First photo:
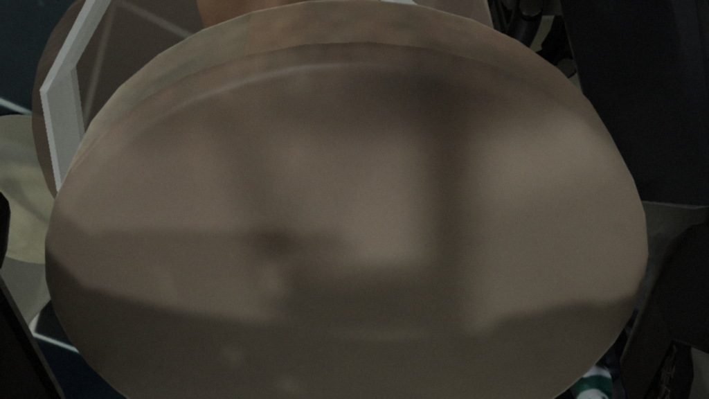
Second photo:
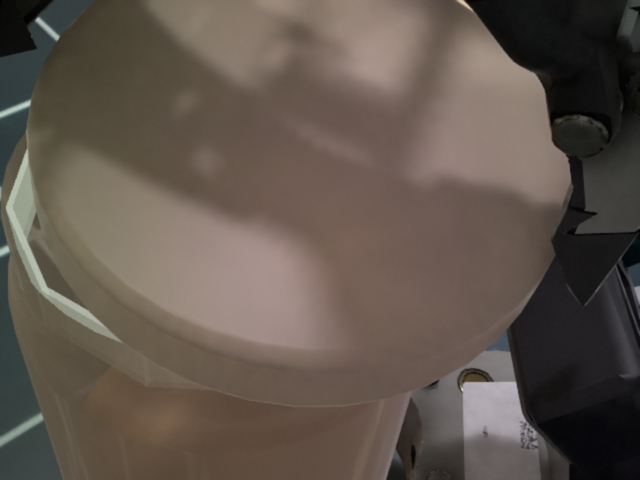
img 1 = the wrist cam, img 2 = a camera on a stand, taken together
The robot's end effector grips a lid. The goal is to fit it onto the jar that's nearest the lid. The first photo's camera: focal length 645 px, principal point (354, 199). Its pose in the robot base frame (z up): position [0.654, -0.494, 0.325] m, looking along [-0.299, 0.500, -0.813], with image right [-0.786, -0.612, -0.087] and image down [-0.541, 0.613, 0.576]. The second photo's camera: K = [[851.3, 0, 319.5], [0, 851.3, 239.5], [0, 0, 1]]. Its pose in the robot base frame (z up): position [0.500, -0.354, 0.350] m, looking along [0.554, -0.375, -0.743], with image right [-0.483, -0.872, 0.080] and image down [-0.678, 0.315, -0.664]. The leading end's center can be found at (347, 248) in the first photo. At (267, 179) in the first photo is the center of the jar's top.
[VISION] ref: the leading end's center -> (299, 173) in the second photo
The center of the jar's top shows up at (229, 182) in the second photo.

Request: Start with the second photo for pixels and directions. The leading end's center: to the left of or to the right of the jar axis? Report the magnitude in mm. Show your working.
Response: Leading end at (299, 173), jar at (229, 182)
Gap along the axis ≈ 15.9 mm
Pushed straight on, it lands at (295, 224)
Its miss has a component of 67.4 px to the right
Scale that way ≈ 4.38 px/mm
Offset = 67.4 / 4.38 = 15.4 mm
Answer: Right, 15.4 mm
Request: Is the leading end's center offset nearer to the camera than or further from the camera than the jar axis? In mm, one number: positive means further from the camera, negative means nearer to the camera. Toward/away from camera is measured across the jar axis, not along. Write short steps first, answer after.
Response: The second photo: leading end at (299, 173), jar at (229, 182)
The first photo: leading end at (347, 248), jar at (267, 179)
Let g be the gap along the axis, d the offset away from the second photo's camera, and s the offset to the right in the second photo
s ≈ 15.4 mm
In the second photo it looks 2.0 mm out along the axis: 0.71 g + 0.7 d - 0.04 s = 2.0
In the first photo it looks 7.8 mm out along the axis: 0.58 g - 0.58 d - 0.57 s = 7.8
Solving: g = 16.0 mm, d = -12.5 mm
Answer: -12.5
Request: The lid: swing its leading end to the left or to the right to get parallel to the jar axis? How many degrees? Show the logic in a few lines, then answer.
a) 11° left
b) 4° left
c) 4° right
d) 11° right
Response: Leading end at (299, 173)
10 mm back along its center line: (306, 142)
If it were straight, that would be at (303, 137)
The difference has a component of 3.4 px to the right
At about 4.96 px/mm, that's 3.4 / 4.96 = 0.7 mm
Its tail end leans asin(0.7 / 10) = 4° that way, so its leading end points to the left
Answer: c
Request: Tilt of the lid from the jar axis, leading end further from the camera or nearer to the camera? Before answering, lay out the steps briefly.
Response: If it were straight, the lid would be seen about 46° from end-on
It's seen about 39° from end-on
Its tail end leans 46 - 39 = 7° nearer to the camera, so its leading end points further from the camera
Answer: Further
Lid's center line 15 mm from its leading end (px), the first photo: (349, 306)
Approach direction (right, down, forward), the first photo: [0.09, -0.58, 0.81]
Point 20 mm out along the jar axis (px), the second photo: (229, 116)
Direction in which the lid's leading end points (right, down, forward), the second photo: [-0.15, 0.55, 0.82]
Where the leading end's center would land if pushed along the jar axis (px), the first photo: (354, 202)
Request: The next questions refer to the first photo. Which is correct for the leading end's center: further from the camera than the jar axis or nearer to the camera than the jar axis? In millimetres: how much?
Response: Further, 0.5 mm
